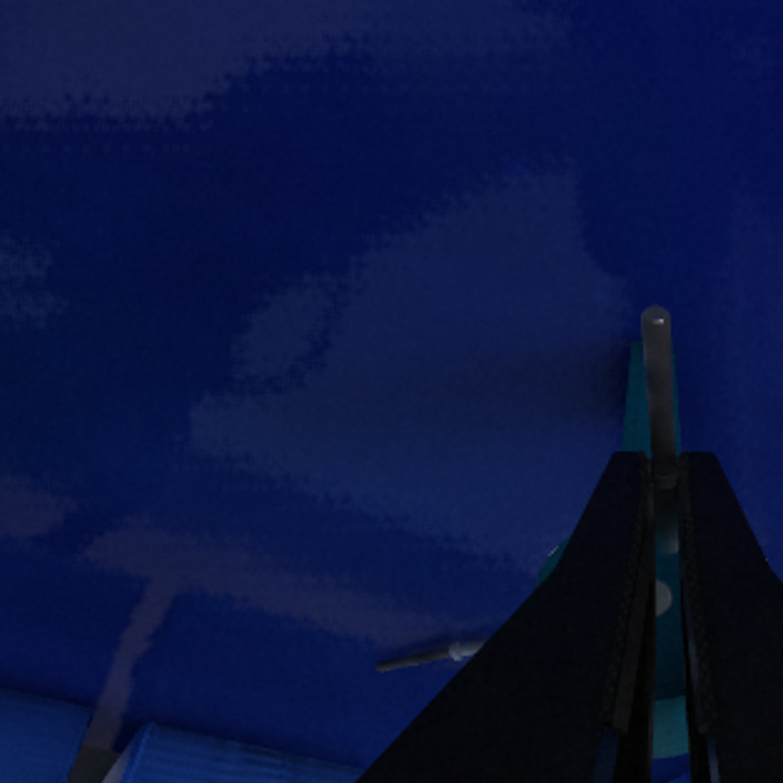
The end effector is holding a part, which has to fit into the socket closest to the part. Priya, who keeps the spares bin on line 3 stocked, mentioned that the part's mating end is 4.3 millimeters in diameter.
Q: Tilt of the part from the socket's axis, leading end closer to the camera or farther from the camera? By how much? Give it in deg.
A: 4 degrees farther
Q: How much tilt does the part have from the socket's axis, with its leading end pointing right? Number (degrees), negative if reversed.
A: 1
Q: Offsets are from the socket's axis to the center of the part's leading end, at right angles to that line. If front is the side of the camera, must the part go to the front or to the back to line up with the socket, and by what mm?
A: To the back, 0.9 mm.
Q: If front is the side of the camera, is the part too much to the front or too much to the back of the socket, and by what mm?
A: Too much to the front, 0.9 mm.
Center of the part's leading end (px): (669, 547)
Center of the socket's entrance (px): (649, 597)
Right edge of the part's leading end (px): (683, 546)
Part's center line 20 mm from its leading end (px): (664, 468)
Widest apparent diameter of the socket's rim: 44 px
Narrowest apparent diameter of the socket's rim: 36 px
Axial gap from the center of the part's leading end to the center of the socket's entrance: 15.2 mm
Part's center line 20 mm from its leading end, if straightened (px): (667, 460)
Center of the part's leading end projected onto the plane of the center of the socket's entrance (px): (670, 601)
